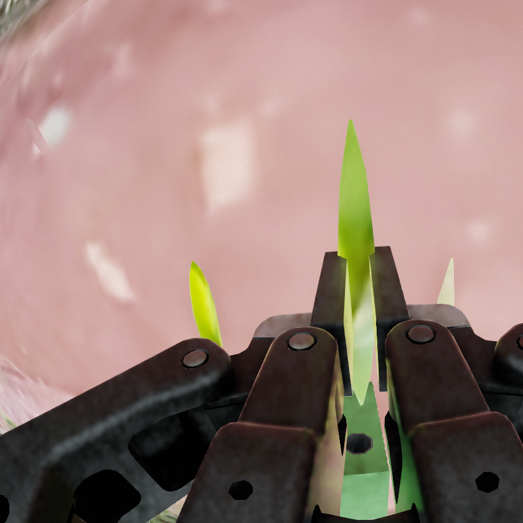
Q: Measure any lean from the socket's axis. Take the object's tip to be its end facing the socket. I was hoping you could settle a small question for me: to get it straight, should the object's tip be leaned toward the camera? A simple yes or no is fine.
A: Yes
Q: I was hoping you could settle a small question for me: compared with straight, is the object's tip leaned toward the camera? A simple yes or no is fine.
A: No
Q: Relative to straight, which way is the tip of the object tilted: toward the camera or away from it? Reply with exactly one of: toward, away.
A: away
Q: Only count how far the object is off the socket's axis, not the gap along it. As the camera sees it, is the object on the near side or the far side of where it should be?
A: the near side
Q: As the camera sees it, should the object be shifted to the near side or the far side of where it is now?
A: the far side
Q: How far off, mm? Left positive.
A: -2 mm
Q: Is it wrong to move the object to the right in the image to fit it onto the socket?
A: Yes
